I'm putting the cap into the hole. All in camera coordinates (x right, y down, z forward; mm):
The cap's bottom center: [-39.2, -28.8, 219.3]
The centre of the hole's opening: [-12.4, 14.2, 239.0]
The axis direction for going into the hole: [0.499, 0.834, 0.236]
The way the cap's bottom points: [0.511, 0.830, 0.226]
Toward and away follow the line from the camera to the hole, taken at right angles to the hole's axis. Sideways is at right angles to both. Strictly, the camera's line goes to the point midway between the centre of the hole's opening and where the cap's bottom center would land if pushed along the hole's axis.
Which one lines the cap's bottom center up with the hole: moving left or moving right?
Right
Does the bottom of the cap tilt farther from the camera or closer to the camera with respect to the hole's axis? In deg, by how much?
Closer, 1 degree
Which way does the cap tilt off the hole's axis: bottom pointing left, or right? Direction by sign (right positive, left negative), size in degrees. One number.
1
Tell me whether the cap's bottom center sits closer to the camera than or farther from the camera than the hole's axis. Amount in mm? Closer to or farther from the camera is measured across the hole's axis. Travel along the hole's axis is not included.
Closer, 7.1 mm
